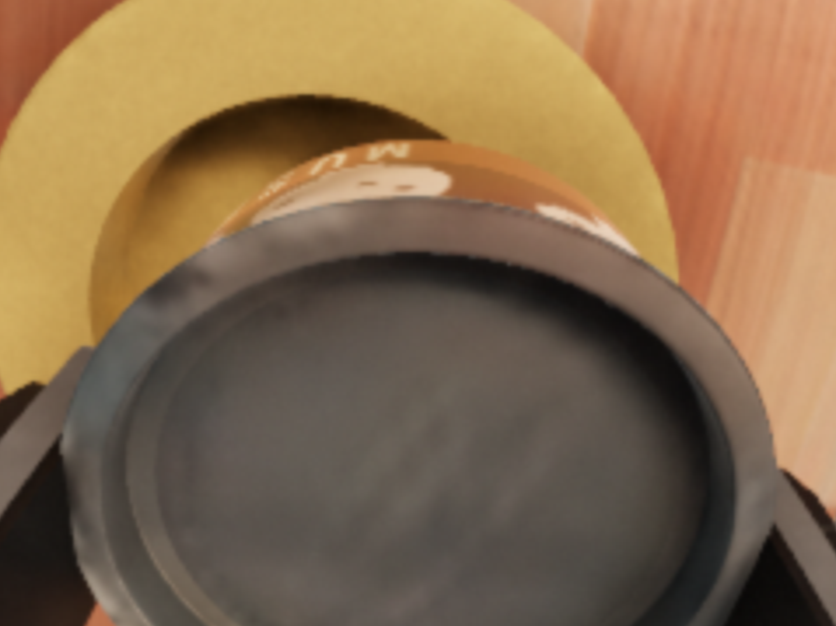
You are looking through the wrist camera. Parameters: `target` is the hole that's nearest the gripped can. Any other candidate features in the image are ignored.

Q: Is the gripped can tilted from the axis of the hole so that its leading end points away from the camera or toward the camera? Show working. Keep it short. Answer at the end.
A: If it were straight, the gripped can would be seen about 28° from end-on
It's seen about 31° from end-on
Its rear end leans 31 - 28 = 3° away from the camera, so its leading end points toward the camera
So: toward
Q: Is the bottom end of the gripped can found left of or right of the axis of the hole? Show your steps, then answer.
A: Leading end at (418, 386), hole at (311, 333)
Gap along the axis ≈ 14.8 mm
Pushed straight in, it lands at (418, 336)
Its miss has a component of 106.5 px right
Scale that way ≈ 7.24 px/mm
Offset = 106.5 / 7.24 = 14.7 mm
So: right
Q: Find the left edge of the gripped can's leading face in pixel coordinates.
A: (172, 347)
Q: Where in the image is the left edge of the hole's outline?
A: (88, 296)
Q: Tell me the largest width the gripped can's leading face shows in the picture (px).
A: 493 px
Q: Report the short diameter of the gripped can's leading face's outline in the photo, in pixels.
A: 430 px
